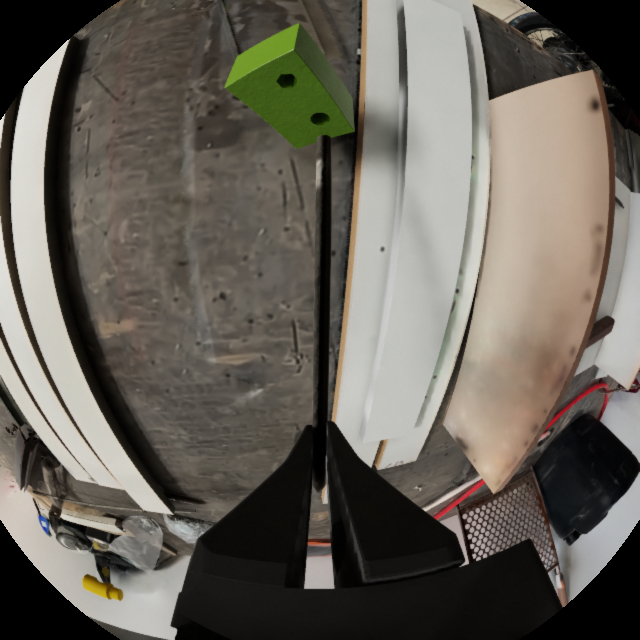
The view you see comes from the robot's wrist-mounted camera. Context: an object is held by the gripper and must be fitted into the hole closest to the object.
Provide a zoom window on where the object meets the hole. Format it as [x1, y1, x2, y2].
[270, 80, 390, 200]
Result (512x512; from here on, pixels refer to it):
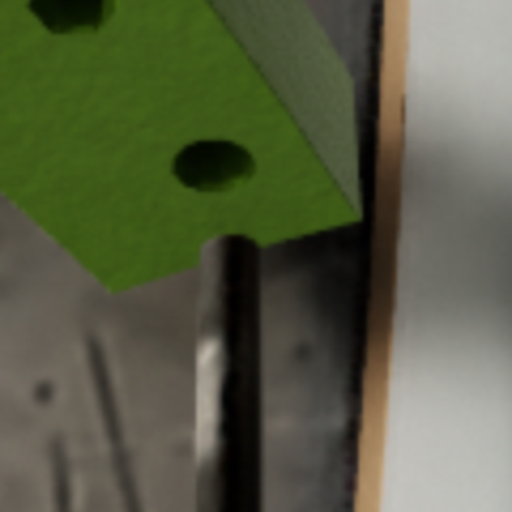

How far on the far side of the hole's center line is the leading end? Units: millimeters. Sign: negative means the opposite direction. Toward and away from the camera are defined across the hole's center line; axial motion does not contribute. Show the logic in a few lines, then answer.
Leading end at [230, 252], hole at [213, 166]
Gap along the axis ≈ 21.1 mm
Pushed straight in, it lands at [233, 133]
Its miss has a component of 33.8 px closer to the camera
Scale that way ≈ 5.38 px/mm
Offset = 33.8 / 5.38 = 6.3 mm
=> -6.3
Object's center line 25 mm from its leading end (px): [228, 434]
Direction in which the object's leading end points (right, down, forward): [0.01, -1.00, -0.01]
